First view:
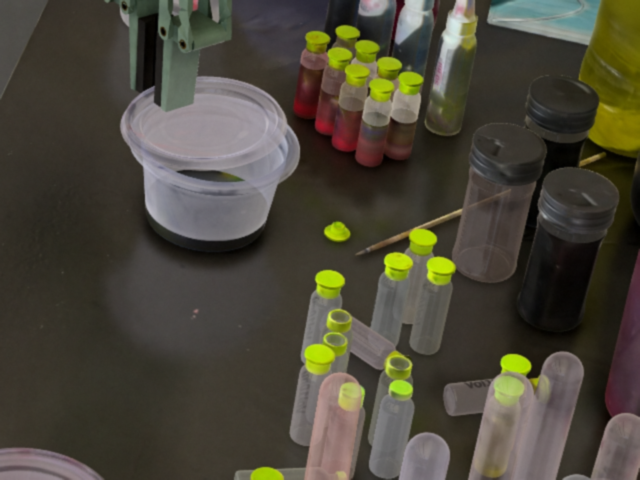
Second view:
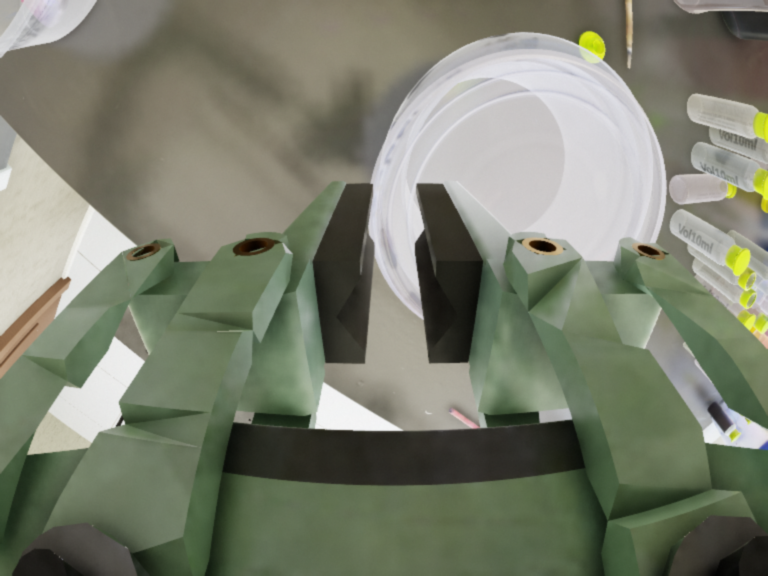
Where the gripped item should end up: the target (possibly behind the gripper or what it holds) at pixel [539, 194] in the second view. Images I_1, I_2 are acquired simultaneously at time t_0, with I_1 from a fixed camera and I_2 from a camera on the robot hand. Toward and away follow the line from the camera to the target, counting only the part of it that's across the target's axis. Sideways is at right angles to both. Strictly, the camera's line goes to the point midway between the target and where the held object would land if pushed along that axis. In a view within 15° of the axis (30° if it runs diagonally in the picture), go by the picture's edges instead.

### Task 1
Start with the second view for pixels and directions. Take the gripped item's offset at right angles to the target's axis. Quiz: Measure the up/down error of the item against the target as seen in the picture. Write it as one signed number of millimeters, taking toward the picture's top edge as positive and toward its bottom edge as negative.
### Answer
-7 mm
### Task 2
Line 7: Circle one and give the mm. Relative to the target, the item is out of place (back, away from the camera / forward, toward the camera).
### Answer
Forward, toward the camera, 2 mm
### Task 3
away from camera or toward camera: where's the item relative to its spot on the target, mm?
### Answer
toward camera, 2 mm
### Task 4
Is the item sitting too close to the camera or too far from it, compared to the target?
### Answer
Too close
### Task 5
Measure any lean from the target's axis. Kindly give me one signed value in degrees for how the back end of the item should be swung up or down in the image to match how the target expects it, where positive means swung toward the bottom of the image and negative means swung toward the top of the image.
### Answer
-6°
